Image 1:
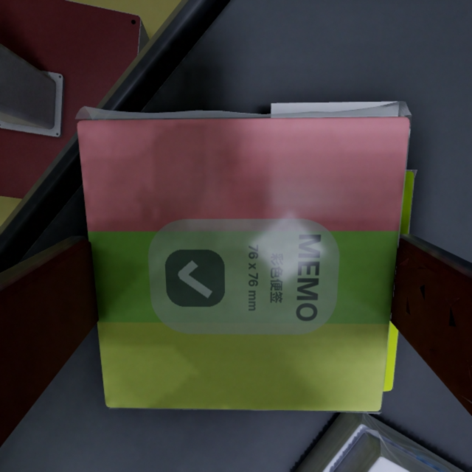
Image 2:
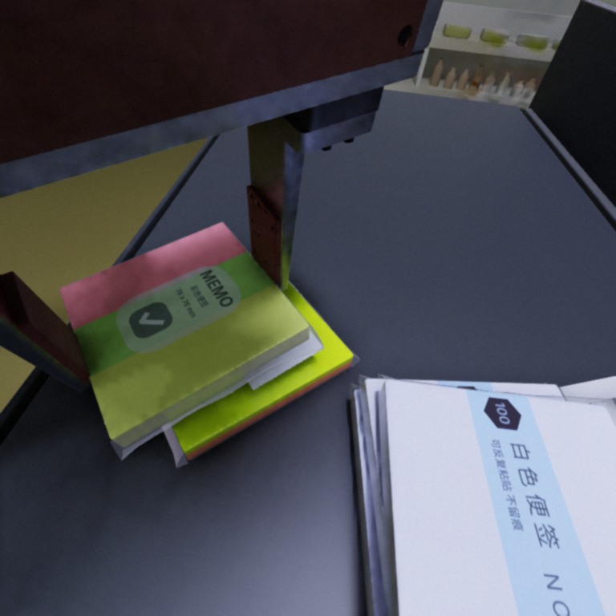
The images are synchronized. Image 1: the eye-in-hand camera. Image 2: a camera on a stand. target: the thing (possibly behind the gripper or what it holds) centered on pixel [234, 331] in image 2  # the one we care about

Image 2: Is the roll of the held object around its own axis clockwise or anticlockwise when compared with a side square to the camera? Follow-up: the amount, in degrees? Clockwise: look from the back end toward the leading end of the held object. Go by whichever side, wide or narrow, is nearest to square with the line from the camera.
4° anticlockwise
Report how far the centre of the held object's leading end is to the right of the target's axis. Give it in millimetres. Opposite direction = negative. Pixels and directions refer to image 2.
-18.3
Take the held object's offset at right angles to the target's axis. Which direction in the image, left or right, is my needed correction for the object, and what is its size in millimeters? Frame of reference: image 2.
Right, 18.3 mm
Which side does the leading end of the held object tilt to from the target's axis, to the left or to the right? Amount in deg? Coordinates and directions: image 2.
6° right
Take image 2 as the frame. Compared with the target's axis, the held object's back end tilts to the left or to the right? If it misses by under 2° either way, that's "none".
Left
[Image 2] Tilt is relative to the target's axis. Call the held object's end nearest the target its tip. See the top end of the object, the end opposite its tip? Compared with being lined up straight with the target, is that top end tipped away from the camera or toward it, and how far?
Toward the camera, 3 degrees.
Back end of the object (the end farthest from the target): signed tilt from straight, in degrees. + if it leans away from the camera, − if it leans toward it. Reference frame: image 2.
-3°
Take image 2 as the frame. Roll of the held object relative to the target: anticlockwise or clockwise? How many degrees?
0°
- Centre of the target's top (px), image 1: (290,292)
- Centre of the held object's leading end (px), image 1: (243,269)
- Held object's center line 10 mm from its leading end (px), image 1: (244,280)
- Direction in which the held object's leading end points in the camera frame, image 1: [0.03, -0.18, 0.98]
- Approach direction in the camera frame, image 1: [-0.09, -0.17, 0.98]
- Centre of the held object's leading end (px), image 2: (188,321)
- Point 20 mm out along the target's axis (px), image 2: (230,300)
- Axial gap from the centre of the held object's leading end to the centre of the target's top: 6.5 mm
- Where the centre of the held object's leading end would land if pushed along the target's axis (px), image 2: (190,330)
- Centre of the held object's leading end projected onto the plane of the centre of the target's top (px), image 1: (241,263)
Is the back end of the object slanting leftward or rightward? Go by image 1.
It slants leftward.
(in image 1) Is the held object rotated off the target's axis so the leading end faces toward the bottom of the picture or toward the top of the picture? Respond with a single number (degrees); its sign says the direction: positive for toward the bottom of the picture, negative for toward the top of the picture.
-1
